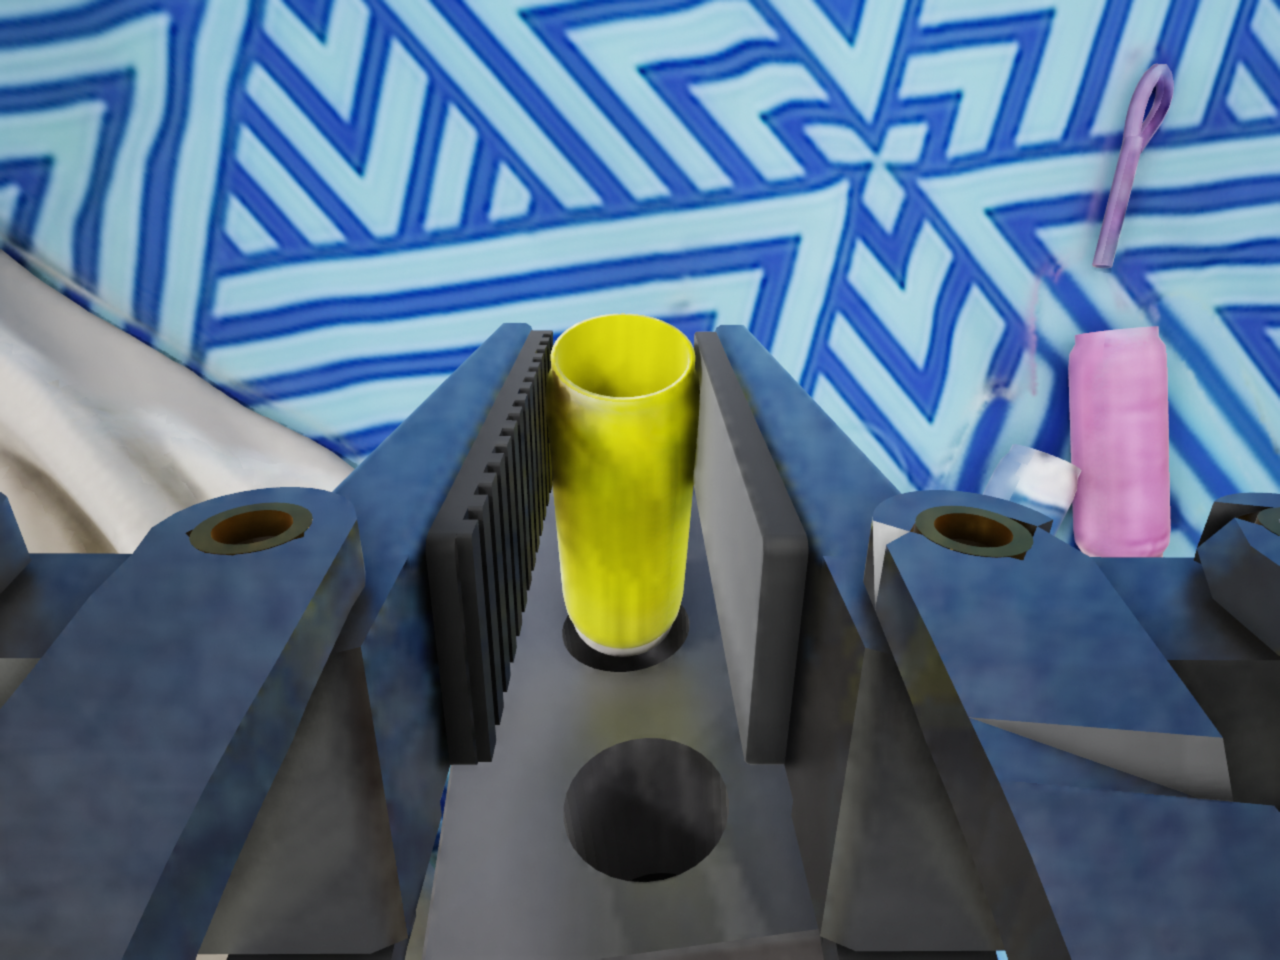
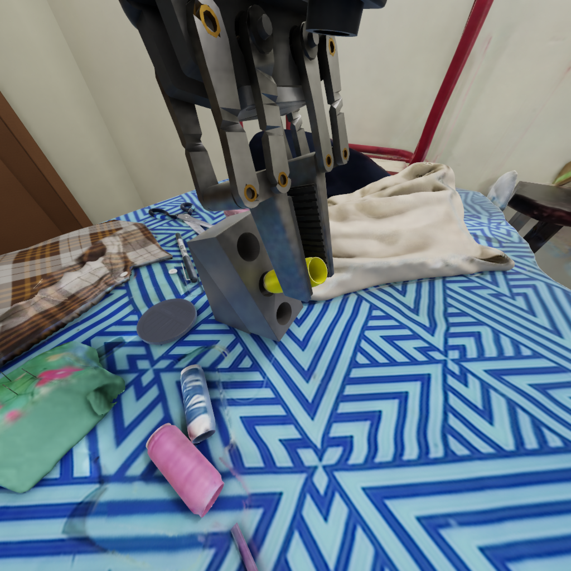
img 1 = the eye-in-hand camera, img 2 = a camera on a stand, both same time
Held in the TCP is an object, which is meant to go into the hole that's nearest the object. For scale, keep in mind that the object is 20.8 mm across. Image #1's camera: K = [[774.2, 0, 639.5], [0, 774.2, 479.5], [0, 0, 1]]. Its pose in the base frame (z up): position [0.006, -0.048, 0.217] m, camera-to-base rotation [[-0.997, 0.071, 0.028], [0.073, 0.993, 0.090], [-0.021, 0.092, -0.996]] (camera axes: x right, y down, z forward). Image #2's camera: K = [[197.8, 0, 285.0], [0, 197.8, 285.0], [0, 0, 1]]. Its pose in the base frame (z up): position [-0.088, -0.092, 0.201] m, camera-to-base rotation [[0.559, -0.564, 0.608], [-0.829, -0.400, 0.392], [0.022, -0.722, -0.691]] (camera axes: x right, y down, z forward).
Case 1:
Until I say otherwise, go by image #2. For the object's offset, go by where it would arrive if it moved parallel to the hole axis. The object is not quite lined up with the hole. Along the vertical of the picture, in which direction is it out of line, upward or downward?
Upward

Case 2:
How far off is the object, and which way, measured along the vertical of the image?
1.6 mm toward the top

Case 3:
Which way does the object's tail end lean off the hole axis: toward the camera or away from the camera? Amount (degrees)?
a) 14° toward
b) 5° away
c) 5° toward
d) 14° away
a

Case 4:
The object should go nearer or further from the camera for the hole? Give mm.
Further, 1.2 mm.

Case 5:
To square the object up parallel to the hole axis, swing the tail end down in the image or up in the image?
down

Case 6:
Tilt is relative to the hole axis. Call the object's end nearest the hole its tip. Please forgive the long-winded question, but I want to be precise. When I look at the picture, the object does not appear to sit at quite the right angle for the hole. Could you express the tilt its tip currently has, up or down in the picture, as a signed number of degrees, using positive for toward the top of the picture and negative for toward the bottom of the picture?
-10°
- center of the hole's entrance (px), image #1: [625, 626]
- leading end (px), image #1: [623, 612]
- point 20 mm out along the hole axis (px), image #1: [615, 536]
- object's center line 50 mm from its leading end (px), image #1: [623, 398]
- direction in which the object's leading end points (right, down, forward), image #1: [-0.02, 0.69, 0.72]
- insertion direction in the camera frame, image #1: [0.08, 0.86, 0.50]
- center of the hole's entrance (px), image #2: [268, 283]
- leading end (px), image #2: [271, 282]
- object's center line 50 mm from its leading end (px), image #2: [310, 272]
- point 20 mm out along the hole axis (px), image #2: [285, 285]
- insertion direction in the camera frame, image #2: [-0.76, -0.06, 0.65]
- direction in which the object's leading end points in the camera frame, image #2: [-0.59, 0.12, 0.80]
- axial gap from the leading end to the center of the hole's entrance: 5.0 mm
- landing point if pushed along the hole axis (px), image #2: [267, 282]
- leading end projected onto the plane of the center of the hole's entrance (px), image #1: [625, 633]

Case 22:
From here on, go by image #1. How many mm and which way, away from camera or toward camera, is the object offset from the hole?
2.0 mm toward the camera.

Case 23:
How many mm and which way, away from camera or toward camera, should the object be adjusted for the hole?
2.0 mm away from the camera.
